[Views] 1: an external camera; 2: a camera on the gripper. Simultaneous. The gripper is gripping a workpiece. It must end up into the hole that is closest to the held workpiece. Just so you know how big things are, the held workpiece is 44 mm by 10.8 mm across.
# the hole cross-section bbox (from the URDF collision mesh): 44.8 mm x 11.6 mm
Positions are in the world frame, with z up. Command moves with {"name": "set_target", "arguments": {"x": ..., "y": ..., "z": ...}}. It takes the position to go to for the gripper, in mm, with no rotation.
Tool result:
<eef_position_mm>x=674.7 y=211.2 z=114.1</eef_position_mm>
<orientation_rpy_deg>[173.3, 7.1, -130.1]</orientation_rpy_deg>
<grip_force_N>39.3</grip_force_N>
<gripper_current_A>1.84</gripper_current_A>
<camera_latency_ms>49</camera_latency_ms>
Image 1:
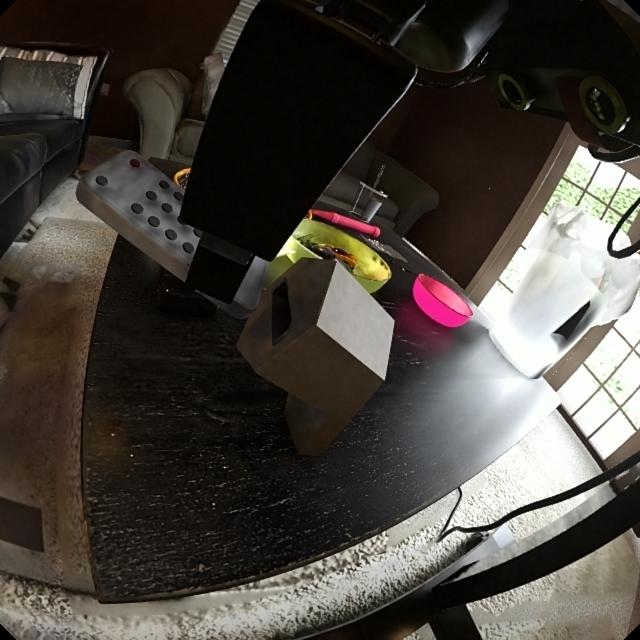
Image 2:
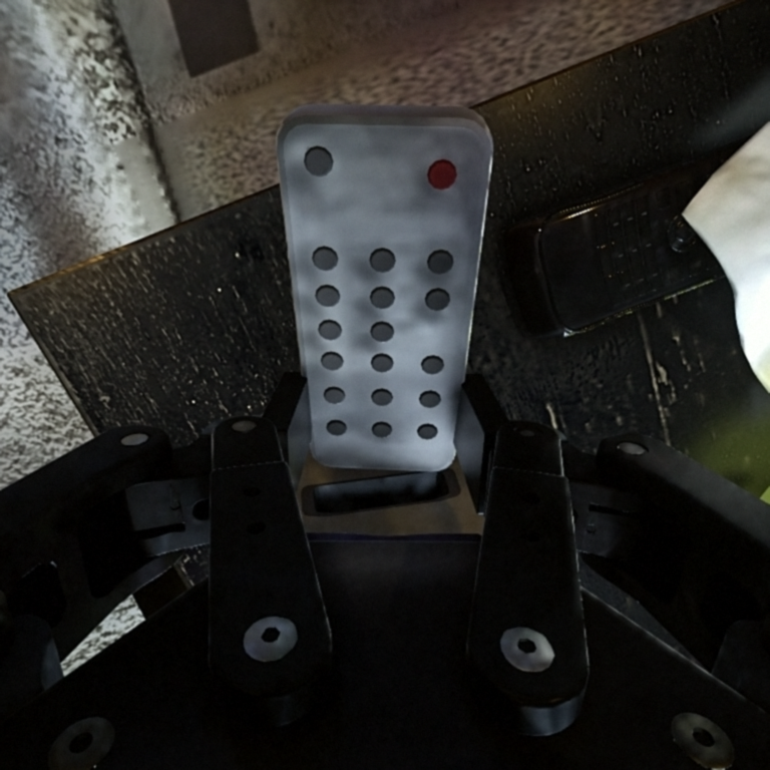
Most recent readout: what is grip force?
39.3 N
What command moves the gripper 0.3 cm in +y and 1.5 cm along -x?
{"name": "set_target", "arguments": {"x": 659.7, "y": 214.2, "z": 114.1}}
